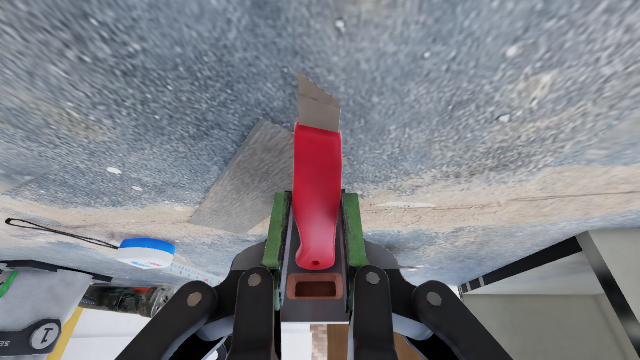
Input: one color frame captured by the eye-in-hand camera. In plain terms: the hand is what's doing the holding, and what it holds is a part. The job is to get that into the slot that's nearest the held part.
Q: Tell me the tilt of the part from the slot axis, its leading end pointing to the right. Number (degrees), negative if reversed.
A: -1
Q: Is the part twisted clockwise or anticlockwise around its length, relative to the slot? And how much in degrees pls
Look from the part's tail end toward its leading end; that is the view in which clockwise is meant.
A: 0°
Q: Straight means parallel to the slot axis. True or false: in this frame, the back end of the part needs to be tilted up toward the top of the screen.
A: False
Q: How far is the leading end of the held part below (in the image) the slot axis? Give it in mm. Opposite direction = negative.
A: -13
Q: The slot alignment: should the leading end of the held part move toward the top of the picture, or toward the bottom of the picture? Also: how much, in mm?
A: down, 13 mm
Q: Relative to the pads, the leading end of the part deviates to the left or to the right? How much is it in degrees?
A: left, 1°
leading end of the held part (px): (315, 265)
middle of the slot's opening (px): (314, 285)
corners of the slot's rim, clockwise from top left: (292, 275), (337, 275), (338, 296), (291, 296)
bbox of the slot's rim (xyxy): [291, 275, 338, 296]
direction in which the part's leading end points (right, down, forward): [-0.01, 0.65, 0.76]
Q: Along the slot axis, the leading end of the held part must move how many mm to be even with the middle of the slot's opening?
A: Can't tell exactly from nearly end-on: probably 0 to 6 mm. A look from the side would settle it.
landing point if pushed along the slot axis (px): (315, 266)
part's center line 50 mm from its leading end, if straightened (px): (312, 244)
